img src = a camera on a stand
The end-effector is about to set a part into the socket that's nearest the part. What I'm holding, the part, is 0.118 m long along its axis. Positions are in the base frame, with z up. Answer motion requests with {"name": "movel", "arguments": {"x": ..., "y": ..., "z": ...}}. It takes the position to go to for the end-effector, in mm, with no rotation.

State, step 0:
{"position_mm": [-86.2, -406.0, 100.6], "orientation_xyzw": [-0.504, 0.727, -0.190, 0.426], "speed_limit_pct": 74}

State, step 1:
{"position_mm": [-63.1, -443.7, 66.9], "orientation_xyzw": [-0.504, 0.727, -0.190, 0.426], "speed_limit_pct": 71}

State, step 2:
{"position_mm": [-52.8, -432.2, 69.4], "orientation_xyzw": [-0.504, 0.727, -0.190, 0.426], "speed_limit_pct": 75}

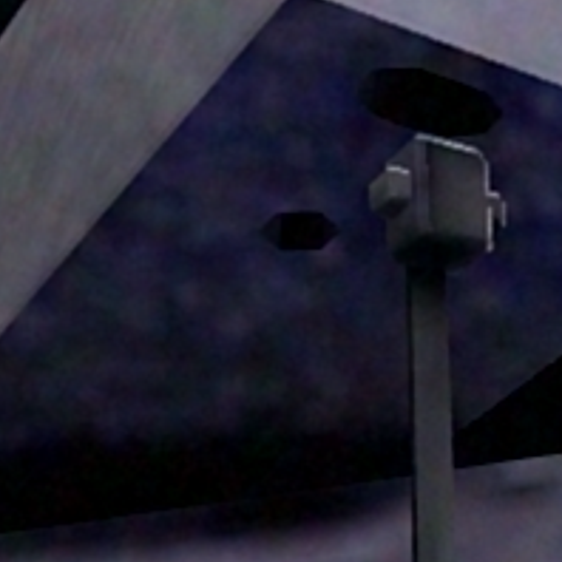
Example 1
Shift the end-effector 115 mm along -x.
{"name": "movel", "arguments": {"x": -167.8, "y": -432.2, "z": 69.4}}
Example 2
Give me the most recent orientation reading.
[-0.504, 0.727, -0.190, 0.426]
